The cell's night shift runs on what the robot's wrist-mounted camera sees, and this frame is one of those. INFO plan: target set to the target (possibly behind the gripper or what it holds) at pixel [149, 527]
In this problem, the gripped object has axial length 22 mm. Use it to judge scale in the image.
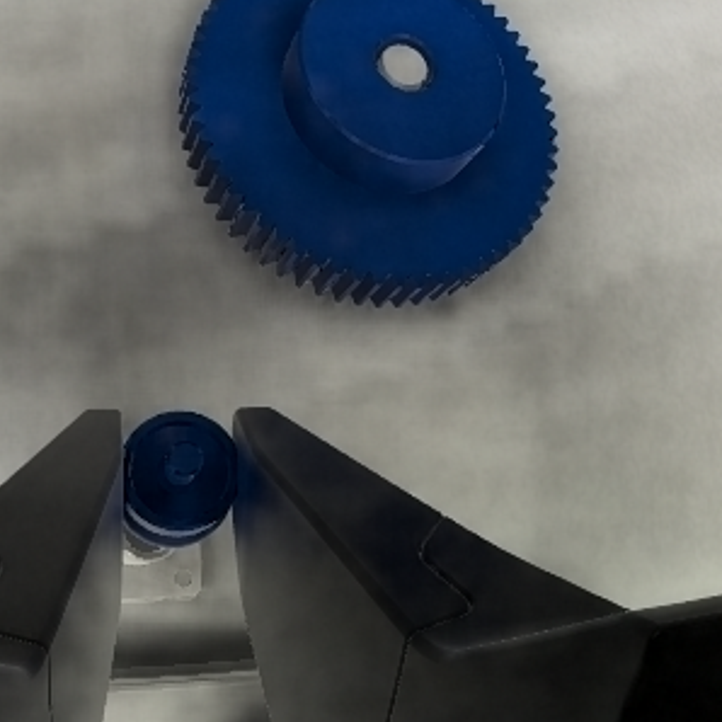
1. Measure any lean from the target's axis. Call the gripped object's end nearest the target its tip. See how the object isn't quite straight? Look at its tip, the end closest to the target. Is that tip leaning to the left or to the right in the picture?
Right
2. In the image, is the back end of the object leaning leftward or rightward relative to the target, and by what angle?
Leftward, 5°
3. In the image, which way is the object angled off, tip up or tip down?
Tip down
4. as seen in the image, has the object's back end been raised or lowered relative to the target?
it's been raised.
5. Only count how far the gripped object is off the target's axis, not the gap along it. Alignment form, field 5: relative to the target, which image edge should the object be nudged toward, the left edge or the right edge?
Left edge
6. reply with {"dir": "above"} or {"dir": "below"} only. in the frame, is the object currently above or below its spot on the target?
{"dir": "above"}
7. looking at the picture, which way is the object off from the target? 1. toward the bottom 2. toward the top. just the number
2
